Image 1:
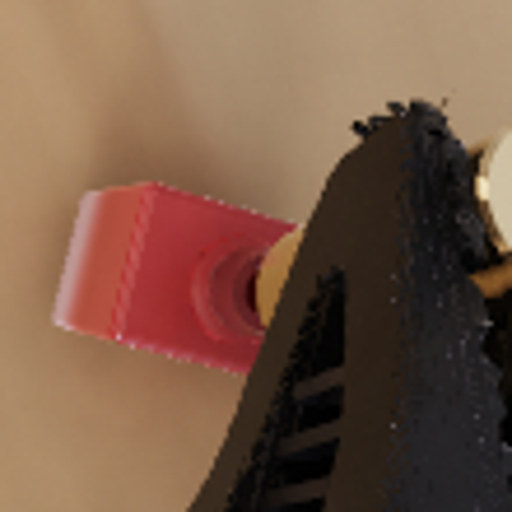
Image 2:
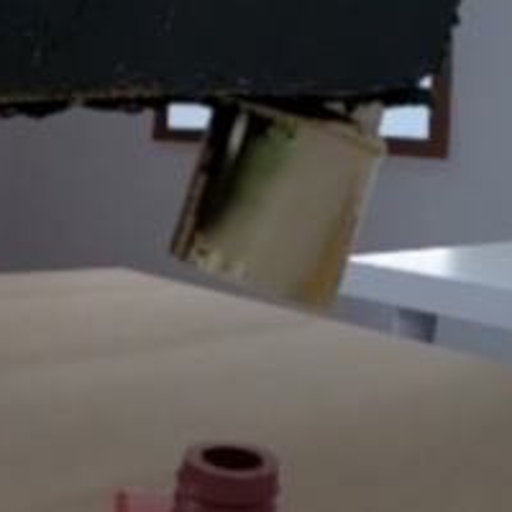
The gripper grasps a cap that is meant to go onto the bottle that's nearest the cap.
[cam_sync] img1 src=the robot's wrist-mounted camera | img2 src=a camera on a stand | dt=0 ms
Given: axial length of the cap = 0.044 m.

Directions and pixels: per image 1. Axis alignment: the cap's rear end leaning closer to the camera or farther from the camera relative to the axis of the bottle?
farther

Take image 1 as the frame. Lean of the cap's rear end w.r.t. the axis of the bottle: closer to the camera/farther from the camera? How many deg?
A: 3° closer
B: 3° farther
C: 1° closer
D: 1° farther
B

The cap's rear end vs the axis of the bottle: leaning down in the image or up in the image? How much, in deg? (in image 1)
13° up

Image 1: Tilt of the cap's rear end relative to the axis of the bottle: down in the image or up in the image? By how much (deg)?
13° up
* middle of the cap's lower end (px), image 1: (327, 300)
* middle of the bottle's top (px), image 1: (270, 293)
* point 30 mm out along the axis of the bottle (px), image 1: (372, 300)
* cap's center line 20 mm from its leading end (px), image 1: (417, 261)
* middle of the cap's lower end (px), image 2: (250, 277)
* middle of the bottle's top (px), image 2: (231, 457)
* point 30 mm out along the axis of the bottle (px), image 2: (264, 161)
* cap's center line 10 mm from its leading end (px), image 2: (282, 179)
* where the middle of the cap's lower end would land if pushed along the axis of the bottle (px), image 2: (228, 457)
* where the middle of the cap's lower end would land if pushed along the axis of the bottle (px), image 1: (268, 295)
